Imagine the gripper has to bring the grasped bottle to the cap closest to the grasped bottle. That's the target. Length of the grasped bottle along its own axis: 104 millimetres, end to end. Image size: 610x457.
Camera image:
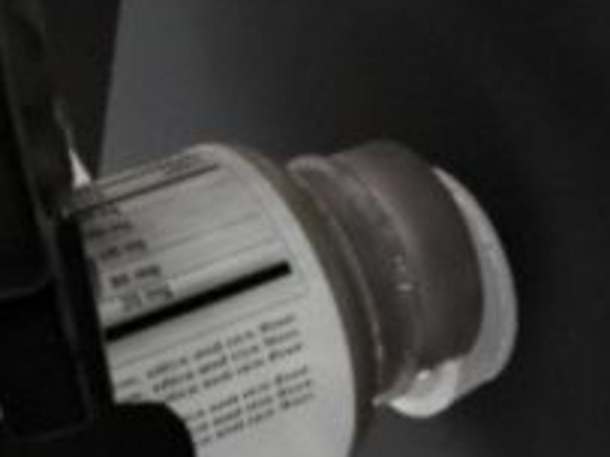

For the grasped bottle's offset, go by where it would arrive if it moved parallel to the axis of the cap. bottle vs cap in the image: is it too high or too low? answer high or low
high

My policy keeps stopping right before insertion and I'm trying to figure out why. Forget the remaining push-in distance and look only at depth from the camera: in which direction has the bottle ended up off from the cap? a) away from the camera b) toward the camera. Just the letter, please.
b
